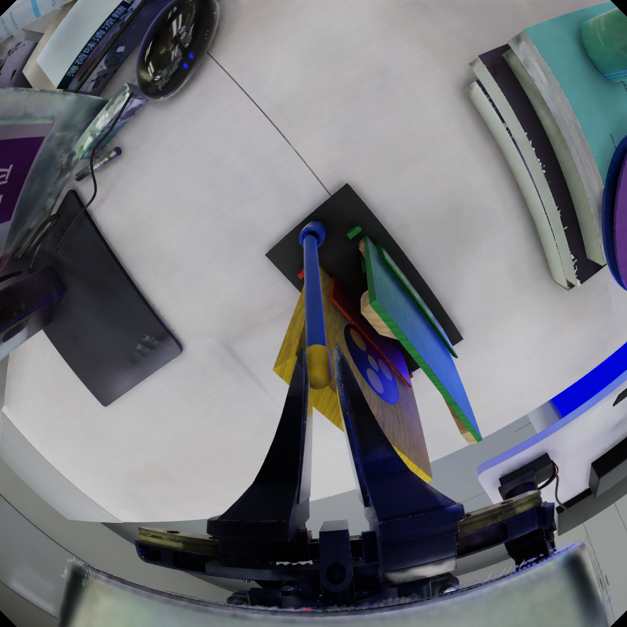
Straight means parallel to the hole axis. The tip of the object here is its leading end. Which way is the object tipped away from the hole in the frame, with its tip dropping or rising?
rising

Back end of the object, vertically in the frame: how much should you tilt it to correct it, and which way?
15°, up

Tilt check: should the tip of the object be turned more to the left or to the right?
right

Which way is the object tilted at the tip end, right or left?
Left

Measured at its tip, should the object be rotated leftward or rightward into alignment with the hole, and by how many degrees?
Rightward, 8°
